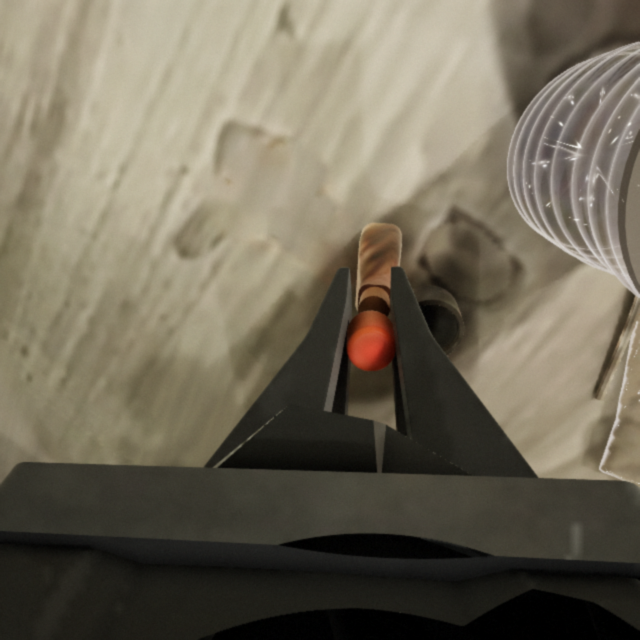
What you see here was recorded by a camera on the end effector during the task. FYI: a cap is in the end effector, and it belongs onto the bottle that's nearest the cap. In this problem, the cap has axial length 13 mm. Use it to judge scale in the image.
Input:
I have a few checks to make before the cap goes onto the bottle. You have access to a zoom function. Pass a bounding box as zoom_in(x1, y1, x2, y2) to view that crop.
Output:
zoom_in(320, 280, 430, 390)
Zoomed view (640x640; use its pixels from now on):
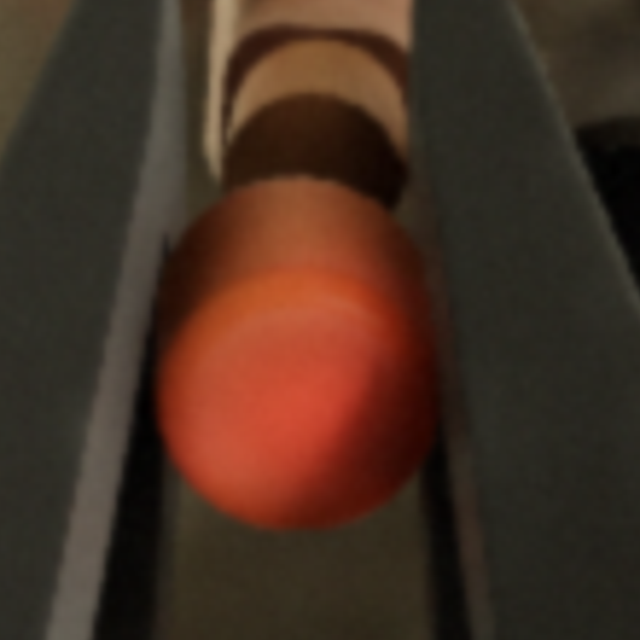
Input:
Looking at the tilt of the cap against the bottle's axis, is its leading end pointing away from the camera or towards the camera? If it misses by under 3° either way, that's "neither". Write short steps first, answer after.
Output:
If it were straight, the cap would be seen about 22° from end-on
It's seen about 20° from end-on
Its back end leans 22 - 20 = 2° towards the camera, so its leading end points away from the camera
Answer: neither
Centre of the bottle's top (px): (311, 178)
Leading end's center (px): (294, 300)
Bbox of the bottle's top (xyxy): [220, 92, 402, 262]
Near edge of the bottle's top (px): (322, 92)
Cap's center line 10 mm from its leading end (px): (296, 381)
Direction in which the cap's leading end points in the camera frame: [0.09, -0.32, 0.94]
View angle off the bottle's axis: 20°
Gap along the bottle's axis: 16.8 mm
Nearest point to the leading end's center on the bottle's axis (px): (296, 300)
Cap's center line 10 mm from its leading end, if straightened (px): (283, 387)
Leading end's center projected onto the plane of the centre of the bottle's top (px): (310, 178)
